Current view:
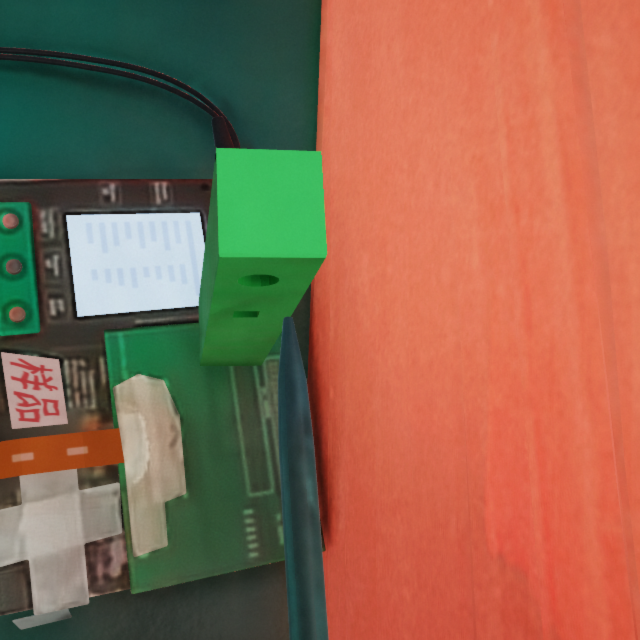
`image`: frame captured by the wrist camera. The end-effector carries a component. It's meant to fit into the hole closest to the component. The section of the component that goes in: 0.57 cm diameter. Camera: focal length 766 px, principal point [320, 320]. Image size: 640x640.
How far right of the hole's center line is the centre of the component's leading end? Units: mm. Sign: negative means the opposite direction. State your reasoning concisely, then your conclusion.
Leading end at [288, 317], hole at [258, 280]
Gap along the axis ≈ 6.9 mm
Pushed straight in, it lands at [286, 283]
Its miss has a component of 28.0 px right
Scale that way ≈ 5.1 px/mm
Offset = 28.0 / 5.1 = 5.5 mm
Answer: 5.5
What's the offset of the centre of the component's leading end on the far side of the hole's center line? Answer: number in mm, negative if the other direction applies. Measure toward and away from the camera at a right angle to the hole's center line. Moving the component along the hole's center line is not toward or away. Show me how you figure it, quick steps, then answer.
Leading end at [288, 317], hole at [258, 280]
Gap along the axis ≈ 6.9 mm
Pushed straight in, it lands at [286, 283]
Its miss has a component of 4.0 px away from the camera
Scale that way ≈ 1.44 px/mm
Offset = 4.0 / 1.44 = 2.8 mm
Answer: 2.8
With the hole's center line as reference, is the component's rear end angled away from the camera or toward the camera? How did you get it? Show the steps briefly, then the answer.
Leading end at [288, 317]
50 mm back along its center line: [305, 586]
If it were straight, that would be at [300, 585]
The difference has a component of 3.1 px toward the camera
At about 0.6 px/mm, that's 3.1 / 0.6 = 5.2 mm
Its rear end leans asin(5.2 / 50) = 6° that way, so its leading end points away from the camera
Answer: Toward
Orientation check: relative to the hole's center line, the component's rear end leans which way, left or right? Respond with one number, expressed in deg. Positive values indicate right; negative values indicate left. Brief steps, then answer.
Leading end at [288, 317]
50 mm back along its center line: [305, 586]
If it were straight, that would be at [300, 585]
The difference has a component of 4.7 px right
At about 5.62 px/mm, that's 4.7 / 5.62 = 0.8 mm
Its rear end leans asin(0.8 / 50) = 1° that way, so its leading end points left
Answer: 1
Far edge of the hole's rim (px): [258, 286]
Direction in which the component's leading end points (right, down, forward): [-0.08, -0.94, 0.33]
